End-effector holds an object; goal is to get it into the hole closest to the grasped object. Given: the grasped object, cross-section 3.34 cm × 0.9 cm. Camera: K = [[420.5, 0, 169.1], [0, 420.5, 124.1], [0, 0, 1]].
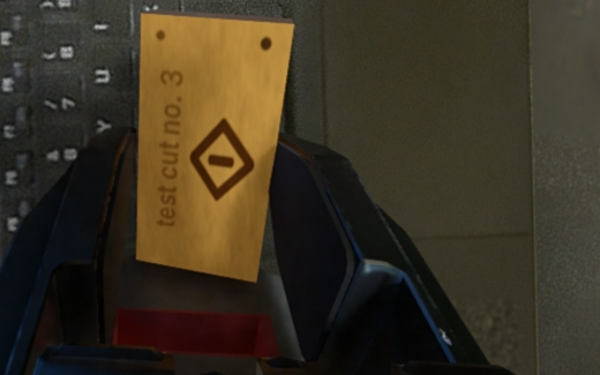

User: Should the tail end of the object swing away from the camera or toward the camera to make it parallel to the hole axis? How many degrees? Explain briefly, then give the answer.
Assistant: If it were straight, the object would be seen about 52° from end-on
It's seen about 51° from end-on
Its tail end leans 52 - 51 = 1° toward the camera, so its leading end points away from the camera
Answer: Away, 1 degree
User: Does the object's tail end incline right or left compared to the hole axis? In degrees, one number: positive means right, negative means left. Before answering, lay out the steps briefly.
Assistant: Leading end at x=197, y=260
50 mm back along its center line: x=211, y=93
If it were straight, that would be at x=213, y=91
The difference has a component of 1.9 px left
At about 4.16 px/mm, that's 1.9 / 4.16 = 0.5 mm
Its tail end leans asin(0.5 / 50) = 1° that way, so its leading end points right
Answer: -1
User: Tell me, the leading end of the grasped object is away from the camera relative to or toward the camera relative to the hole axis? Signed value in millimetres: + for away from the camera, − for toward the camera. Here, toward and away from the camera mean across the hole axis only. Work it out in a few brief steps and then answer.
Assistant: Leading end at x=197, y=260, hole at x=189, y=331
Gap along the axis ≈ 3.3 mm
Pushed straight in, it lands at x=196, y=270
Its miss has a component of 61.1 px away from the camera
Scale that way ≈ 2.78 px/mm
Offset = 61.1 / 2.78 = 22.0 mm
Answer: +22.0
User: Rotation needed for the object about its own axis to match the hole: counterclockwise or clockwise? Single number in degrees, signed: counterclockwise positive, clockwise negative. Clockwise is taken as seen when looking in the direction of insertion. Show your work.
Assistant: Across its leading end, its midline runs from x=140, y=250 to x=256, y=271
Matched to the hole, that would run from x=138, y=258 to x=255, y=263
So it's rolled about 11° clockwise
Answer: +11
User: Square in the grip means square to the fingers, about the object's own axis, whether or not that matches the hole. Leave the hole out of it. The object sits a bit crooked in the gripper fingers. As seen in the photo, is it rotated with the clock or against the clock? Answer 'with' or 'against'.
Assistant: with
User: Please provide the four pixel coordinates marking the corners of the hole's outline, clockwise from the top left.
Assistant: x=117, y=309, x=259, y=316, x=269, y=355, x=111, y=347
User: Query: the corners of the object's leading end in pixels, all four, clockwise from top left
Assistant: x=144, y=241, x=256, y=260, x=256, y=282, x=136, y=260
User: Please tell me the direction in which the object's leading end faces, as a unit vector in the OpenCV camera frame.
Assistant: [-0.04, 0.93, 0.37]
